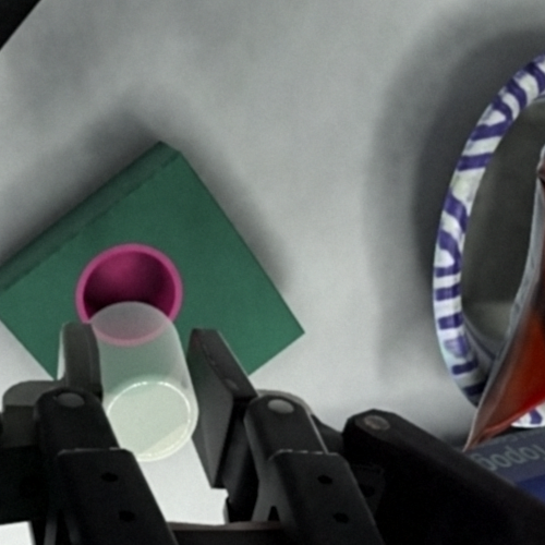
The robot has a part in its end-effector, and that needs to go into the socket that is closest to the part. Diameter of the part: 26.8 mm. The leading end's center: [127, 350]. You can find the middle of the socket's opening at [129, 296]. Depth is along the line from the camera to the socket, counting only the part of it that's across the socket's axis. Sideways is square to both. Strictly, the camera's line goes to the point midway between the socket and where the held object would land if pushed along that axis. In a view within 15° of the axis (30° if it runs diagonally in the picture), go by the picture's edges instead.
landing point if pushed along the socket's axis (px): [108, 302]
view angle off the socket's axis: 22°
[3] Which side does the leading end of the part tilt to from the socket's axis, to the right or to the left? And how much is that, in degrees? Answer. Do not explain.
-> 3° right
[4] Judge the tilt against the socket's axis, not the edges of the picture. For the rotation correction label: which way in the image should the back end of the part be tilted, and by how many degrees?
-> Right, 3°
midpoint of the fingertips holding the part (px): [135, 361]
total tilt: 3°
